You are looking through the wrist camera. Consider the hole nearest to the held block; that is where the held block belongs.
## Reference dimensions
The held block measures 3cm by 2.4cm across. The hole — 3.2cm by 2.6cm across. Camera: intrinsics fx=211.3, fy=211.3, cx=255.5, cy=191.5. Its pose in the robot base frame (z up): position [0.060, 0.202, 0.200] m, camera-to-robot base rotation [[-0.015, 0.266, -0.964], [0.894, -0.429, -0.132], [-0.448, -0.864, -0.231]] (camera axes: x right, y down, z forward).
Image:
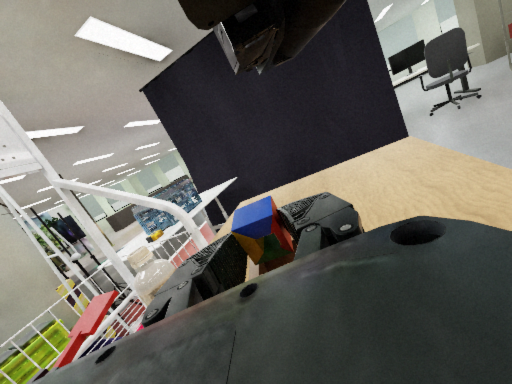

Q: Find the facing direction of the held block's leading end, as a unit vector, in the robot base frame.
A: [-0.22, 0.01, -0.98]
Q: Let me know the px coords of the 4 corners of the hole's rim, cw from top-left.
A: (258,254), (294,239), (301,257), (258,275)
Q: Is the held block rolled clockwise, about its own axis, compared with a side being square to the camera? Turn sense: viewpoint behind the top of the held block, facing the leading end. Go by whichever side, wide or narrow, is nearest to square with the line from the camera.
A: yes
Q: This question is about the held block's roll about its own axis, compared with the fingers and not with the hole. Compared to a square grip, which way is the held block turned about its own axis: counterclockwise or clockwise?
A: clockwise
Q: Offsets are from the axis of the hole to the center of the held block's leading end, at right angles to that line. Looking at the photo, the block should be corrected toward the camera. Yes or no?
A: Yes
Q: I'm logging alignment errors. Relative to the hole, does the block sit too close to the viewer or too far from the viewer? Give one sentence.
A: It sits too far from the viewer.
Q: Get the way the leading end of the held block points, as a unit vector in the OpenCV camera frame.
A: [0.45, 0.78, 0.44]
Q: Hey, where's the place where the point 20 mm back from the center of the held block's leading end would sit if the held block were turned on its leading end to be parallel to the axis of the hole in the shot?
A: (261,225)
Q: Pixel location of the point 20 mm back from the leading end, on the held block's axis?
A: (261,228)
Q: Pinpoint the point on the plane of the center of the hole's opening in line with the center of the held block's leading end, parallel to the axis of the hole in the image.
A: (276,253)
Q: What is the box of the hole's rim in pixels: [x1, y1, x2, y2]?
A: [258, 239, 301, 275]
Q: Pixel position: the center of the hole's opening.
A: (277,256)
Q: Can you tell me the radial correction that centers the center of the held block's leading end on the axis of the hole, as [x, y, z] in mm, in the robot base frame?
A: [4.6, 0.8, 0.0]
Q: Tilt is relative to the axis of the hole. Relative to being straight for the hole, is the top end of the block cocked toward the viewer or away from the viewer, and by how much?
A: Toward the viewer, 12.4°
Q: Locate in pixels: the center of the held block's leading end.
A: (273,247)
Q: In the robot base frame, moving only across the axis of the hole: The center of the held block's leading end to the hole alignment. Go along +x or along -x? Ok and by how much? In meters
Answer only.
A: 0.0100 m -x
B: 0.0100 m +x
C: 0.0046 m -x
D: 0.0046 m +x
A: D
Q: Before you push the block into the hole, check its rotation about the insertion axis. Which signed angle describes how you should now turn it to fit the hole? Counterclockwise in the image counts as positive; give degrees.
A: +6.0°
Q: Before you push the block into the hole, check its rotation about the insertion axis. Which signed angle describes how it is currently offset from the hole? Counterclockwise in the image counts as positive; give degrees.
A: -6.0°
